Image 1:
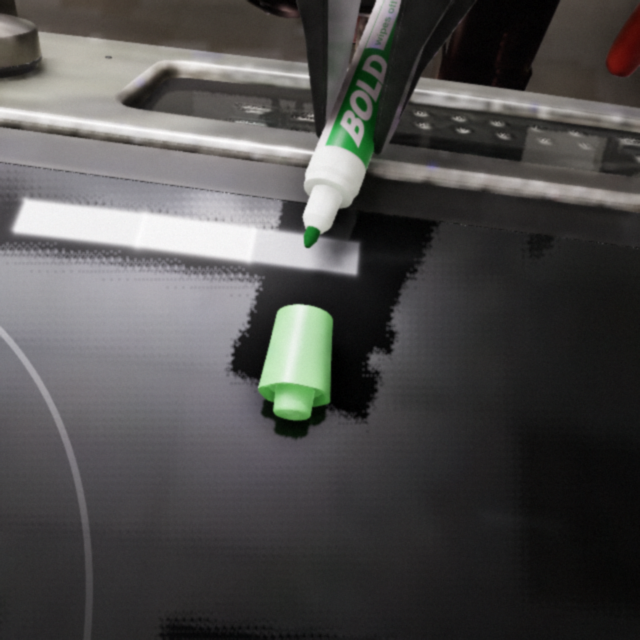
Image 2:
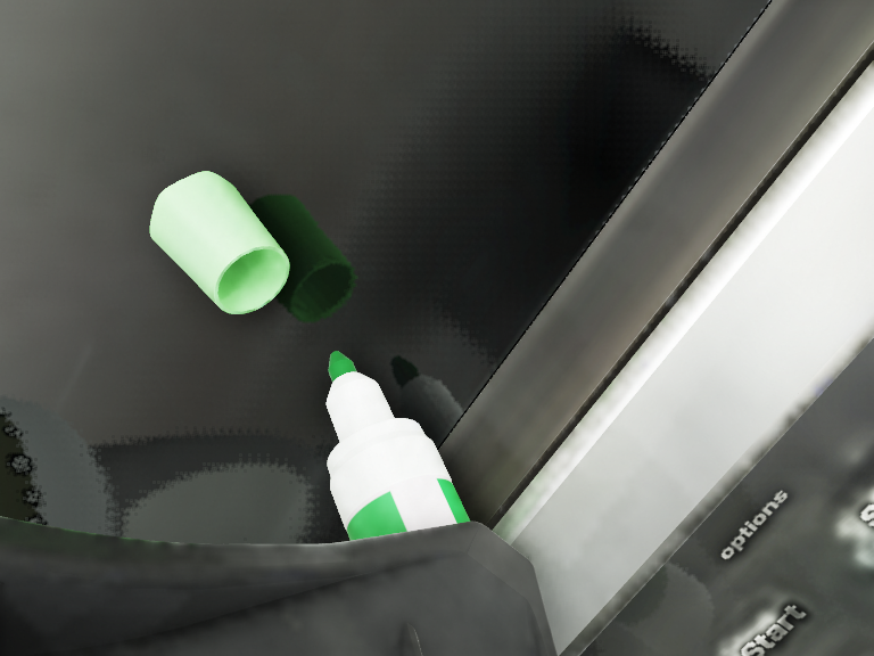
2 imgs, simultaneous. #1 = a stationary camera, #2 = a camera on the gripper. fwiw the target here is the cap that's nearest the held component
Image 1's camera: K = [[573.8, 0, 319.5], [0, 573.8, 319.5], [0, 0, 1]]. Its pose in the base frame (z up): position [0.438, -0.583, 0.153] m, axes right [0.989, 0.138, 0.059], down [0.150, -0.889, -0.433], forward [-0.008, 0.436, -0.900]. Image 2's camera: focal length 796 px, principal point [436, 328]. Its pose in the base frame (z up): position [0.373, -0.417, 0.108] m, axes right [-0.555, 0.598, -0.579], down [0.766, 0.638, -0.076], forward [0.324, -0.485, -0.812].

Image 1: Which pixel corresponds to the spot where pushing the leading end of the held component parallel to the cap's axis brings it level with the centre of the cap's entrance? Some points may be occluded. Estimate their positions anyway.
[296, 318]

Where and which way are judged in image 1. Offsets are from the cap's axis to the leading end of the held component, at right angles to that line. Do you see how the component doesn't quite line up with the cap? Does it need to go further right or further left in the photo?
It needs to go further right.

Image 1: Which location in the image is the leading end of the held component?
[306, 247]

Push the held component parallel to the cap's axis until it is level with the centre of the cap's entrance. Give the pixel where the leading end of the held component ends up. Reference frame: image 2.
[263, 272]

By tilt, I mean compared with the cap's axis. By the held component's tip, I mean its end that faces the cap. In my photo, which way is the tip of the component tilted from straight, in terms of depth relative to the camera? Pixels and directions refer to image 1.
Away from the camera

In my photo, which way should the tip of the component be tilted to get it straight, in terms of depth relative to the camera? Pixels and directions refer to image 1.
Toward the camera

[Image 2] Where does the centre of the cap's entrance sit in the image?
[253, 280]

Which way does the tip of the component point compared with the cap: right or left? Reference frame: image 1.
Left

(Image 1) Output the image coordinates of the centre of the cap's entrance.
[304, 317]

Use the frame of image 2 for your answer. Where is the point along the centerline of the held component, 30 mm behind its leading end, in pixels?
[400, 507]

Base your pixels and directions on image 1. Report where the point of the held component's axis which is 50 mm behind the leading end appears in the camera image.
[358, 114]

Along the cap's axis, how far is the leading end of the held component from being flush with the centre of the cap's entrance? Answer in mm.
24 mm

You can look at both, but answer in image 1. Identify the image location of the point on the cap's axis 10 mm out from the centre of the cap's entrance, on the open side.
[308, 286]

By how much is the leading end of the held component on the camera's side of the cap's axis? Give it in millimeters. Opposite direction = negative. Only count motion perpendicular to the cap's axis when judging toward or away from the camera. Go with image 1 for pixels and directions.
-1

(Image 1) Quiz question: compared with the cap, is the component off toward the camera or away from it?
Away from it

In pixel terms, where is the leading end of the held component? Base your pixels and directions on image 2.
[334, 353]

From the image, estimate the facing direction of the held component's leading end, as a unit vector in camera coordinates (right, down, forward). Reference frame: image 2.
[-0.40, -0.75, 0.52]
